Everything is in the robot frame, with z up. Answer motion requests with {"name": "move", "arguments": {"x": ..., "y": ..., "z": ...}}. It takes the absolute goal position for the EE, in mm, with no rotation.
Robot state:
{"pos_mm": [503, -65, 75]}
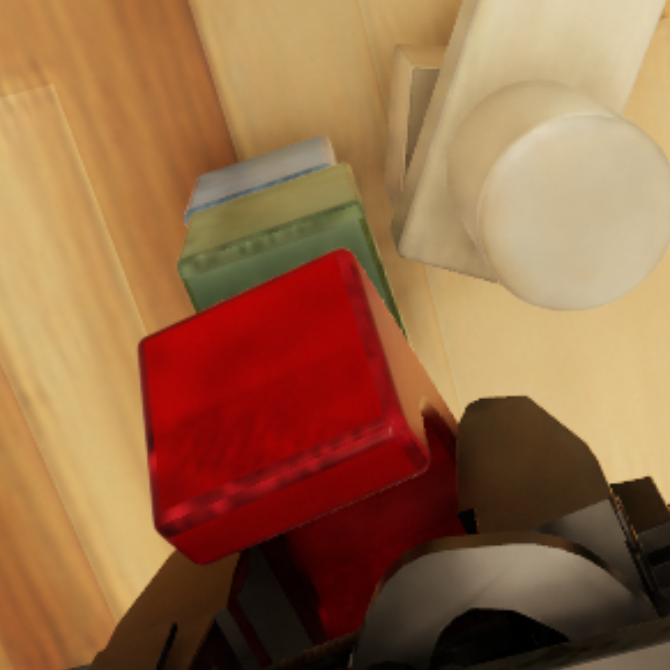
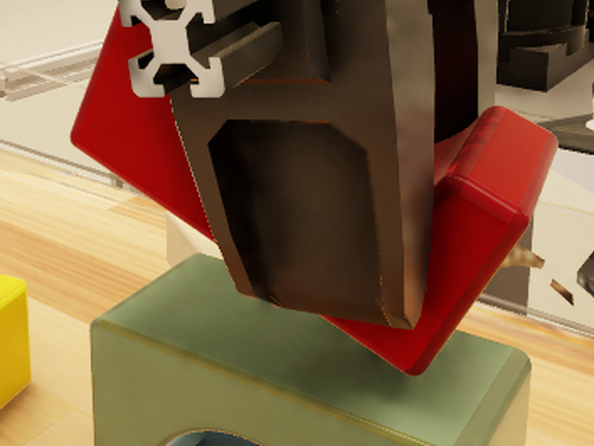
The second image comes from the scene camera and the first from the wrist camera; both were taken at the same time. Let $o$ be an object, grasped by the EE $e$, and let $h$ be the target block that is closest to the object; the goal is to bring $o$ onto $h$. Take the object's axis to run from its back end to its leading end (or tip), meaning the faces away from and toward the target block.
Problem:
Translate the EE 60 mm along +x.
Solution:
{"name": "move", "arguments": {"x": 563, "y": -65, "z": 75}}
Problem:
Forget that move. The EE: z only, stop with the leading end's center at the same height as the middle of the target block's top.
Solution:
{"name": "move", "arguments": {"x": 503, "y": -65, "z": 58}}
